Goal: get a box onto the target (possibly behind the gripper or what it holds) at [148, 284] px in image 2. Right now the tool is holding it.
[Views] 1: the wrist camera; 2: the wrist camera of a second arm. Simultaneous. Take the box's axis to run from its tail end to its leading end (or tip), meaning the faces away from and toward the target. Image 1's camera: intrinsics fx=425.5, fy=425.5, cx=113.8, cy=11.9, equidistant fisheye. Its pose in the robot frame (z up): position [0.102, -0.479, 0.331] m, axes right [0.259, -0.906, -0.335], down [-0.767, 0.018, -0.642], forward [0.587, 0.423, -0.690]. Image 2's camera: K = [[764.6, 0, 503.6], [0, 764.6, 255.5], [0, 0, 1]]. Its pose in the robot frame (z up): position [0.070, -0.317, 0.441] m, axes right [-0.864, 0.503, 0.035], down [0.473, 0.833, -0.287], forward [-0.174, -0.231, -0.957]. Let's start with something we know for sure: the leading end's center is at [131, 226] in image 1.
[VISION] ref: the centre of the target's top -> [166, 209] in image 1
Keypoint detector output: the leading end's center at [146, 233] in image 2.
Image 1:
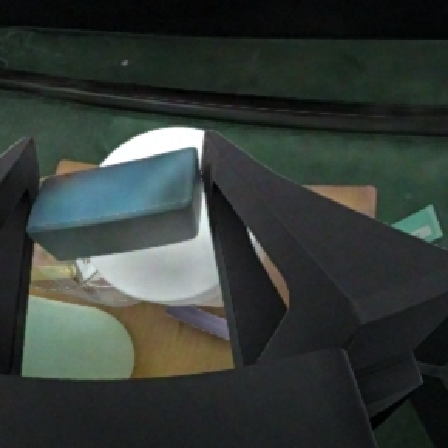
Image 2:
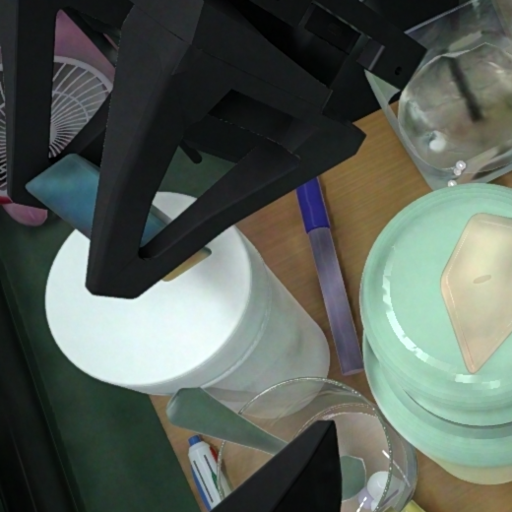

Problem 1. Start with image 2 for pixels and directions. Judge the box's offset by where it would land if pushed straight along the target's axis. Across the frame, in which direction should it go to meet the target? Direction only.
left
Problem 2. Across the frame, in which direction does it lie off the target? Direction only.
right
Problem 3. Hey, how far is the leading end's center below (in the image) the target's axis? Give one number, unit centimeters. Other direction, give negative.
-0.8
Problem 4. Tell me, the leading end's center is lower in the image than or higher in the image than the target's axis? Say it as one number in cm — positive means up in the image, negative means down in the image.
0.8
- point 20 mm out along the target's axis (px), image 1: [152, 194]
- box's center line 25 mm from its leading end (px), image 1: [111, 192]
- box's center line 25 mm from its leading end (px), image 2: [95, 207]
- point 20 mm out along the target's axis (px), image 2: [122, 269]
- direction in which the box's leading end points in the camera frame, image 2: [0.13, 0.27, 0.95]
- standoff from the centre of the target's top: 3.3 cm
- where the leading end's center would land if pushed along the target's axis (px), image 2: [185, 263]
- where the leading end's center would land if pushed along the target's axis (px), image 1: [158, 246]
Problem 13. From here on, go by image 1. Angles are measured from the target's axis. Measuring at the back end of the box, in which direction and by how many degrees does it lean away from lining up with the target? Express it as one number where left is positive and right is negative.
-6°
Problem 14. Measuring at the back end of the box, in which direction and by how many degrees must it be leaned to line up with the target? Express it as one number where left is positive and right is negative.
+6°
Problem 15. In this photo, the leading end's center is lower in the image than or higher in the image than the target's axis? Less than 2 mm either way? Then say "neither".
lower
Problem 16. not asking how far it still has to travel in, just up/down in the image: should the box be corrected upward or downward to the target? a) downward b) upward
b
